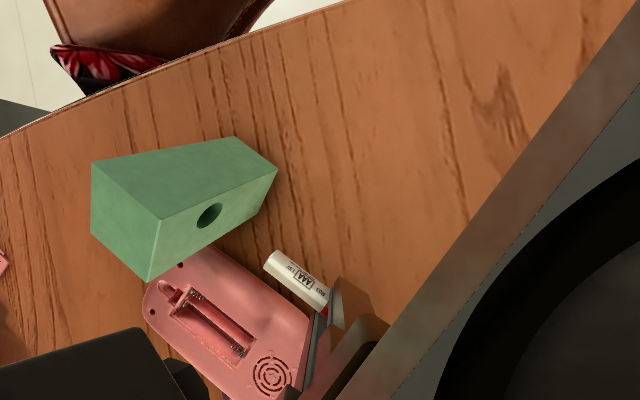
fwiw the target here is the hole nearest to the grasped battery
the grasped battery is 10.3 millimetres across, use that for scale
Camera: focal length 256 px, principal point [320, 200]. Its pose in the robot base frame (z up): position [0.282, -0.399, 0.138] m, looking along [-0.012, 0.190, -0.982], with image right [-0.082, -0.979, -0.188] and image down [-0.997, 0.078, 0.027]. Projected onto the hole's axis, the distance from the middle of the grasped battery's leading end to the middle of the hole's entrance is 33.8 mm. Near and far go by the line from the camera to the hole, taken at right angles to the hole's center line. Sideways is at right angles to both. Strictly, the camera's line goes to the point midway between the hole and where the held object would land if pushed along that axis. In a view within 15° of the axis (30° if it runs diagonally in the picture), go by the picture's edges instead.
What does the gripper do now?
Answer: Swing the grasped battery's back end 3.1° further from the camera, pivoting on its leading end. Move the grasped battery 1.9 mm toward the bottom of the picture and 2.3 mm nearer to the camera. Then push it straight in.
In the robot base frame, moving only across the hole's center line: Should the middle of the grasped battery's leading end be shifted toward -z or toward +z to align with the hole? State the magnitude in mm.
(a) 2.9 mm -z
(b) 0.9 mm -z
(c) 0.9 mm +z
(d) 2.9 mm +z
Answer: d
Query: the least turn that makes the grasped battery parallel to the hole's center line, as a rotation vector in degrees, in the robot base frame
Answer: [2, -1, -2]
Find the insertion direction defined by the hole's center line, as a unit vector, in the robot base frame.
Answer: [0.65, 0.76, 0.00]
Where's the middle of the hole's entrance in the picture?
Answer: [210, 215]
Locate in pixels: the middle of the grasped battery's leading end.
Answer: [270, 258]
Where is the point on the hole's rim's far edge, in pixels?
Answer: [215, 219]
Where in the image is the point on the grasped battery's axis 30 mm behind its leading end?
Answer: [324, 300]
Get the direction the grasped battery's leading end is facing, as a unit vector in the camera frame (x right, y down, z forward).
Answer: [-0.81, -0.56, 0.18]
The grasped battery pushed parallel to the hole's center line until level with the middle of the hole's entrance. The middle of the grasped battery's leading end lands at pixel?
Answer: [214, 213]
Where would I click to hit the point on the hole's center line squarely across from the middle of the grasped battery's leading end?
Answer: [266, 261]
